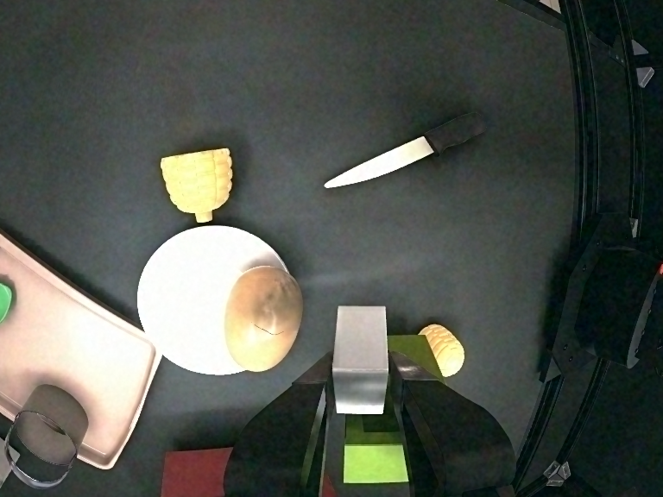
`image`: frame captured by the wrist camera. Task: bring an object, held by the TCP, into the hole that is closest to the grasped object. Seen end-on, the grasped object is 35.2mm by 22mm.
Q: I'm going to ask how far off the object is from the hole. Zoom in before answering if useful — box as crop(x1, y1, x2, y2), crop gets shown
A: crop(240, 270, 420, 450)
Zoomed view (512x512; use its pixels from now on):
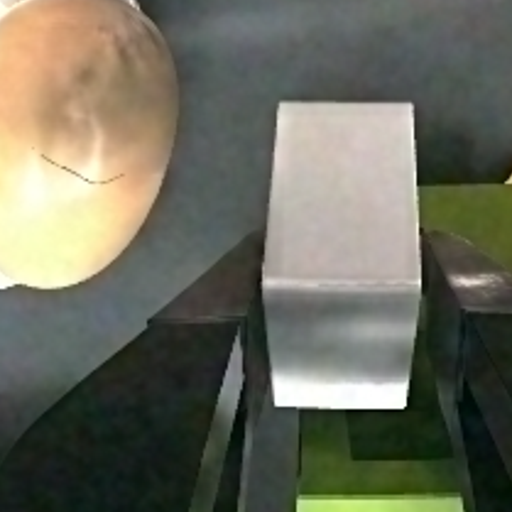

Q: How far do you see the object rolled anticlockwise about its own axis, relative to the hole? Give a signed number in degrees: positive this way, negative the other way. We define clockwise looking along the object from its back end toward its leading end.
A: -2

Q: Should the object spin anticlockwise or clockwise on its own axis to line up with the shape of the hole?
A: anticlockwise

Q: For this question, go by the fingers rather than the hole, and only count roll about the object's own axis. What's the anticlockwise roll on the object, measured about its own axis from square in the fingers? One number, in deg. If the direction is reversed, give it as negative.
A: -2

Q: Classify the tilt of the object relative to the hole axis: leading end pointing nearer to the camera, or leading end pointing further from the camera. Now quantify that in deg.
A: further, 22°

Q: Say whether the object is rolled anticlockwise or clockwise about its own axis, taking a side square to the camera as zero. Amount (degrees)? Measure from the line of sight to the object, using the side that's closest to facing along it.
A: clockwise, 1°
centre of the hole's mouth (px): (411, 389)
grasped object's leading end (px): (342, 320)
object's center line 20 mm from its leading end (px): (343, 253)
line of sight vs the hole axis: 50°
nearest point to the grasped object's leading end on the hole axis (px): (418, 318)
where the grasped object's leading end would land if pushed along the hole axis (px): (339, 392)
